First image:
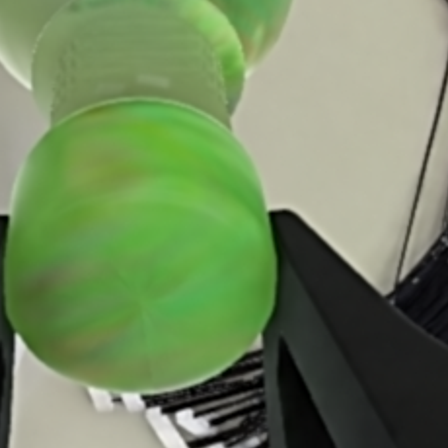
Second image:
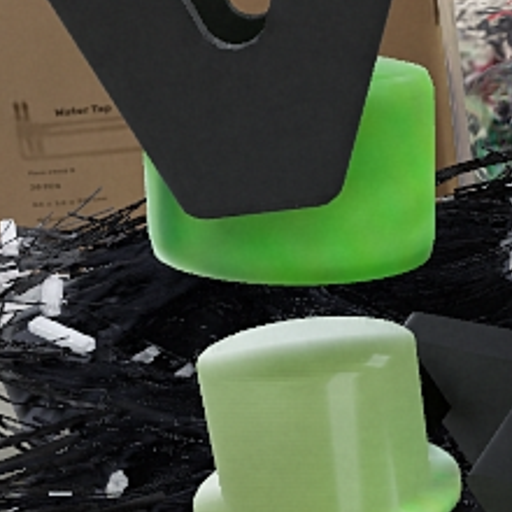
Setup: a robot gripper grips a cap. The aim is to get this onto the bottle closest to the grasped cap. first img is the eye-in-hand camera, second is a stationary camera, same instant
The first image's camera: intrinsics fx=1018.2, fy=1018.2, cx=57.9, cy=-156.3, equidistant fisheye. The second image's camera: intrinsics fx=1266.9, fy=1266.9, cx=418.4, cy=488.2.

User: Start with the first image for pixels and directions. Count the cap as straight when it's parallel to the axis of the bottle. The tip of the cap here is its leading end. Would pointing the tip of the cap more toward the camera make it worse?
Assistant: No

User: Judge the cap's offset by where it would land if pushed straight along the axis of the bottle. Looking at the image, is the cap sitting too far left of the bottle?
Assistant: Yes

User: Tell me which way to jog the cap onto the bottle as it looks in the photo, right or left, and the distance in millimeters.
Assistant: Right, 0.6 millimeters

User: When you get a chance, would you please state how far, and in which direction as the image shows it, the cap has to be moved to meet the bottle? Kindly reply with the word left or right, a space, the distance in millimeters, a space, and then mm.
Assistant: right 0.6 mm
